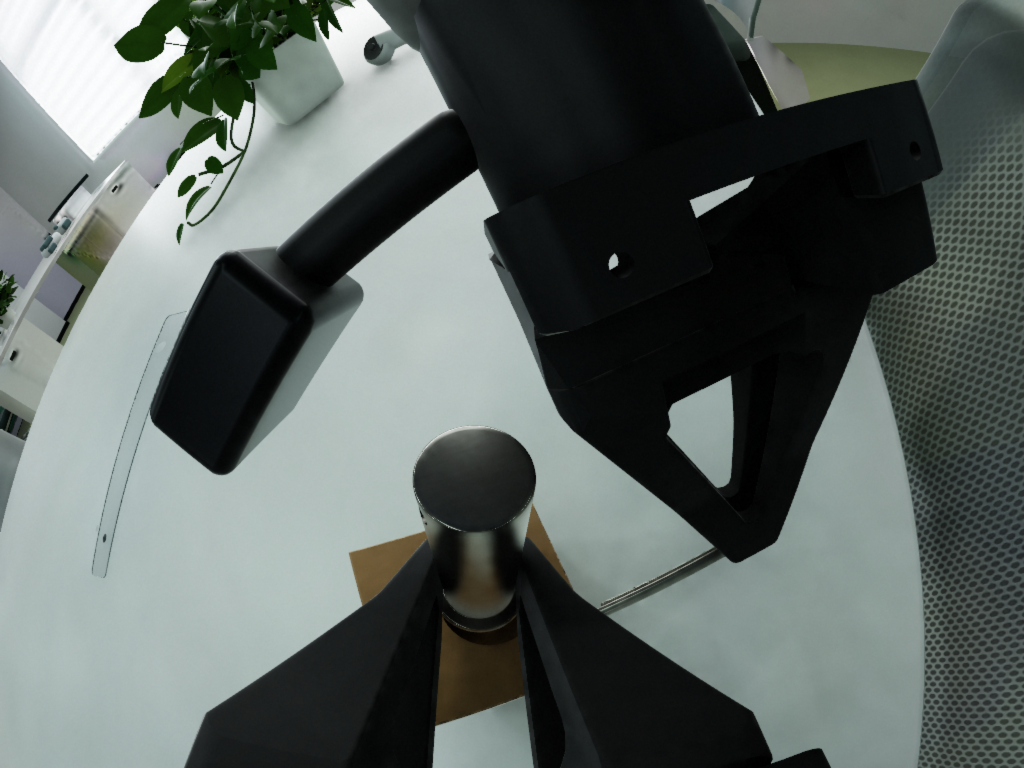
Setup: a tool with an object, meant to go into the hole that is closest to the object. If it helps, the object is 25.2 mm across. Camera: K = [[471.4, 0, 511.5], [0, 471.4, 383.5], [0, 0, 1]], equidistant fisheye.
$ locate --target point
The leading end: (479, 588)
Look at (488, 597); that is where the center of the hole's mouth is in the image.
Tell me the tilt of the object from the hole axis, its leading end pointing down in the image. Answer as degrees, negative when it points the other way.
0.0
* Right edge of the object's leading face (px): (525, 588)
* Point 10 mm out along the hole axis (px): (488, 588)
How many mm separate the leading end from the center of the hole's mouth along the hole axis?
Unclear from nearly end-on: roughly 3 to 18 mm. A look from the side would settle it.
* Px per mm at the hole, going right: 3.5
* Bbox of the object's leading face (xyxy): [432, 545, 525, 632]
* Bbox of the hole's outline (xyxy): [438, 551, 538, 644]
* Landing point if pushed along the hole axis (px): (479, 595)
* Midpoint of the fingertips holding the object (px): (478, 555)
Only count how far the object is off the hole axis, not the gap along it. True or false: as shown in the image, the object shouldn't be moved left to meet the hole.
True
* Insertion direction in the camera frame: [-0.05, 0.64, 0.76]
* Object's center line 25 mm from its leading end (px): (477, 558)
